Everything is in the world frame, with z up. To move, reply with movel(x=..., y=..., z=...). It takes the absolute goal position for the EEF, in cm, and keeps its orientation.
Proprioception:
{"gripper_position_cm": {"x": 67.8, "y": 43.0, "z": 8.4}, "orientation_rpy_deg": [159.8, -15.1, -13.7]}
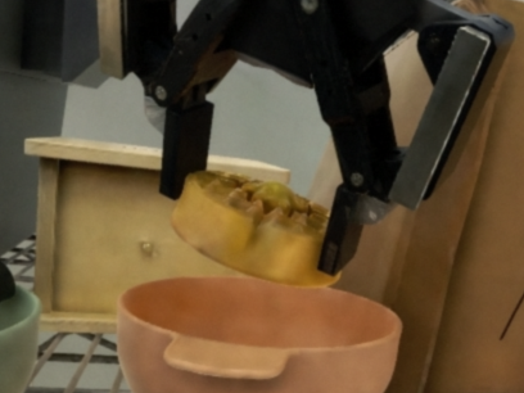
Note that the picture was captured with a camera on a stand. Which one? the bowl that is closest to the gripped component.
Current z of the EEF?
8.4

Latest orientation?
[159.8, -15.1, -13.7]

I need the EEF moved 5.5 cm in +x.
movel(x=73.3, y=43.0, z=8.4)
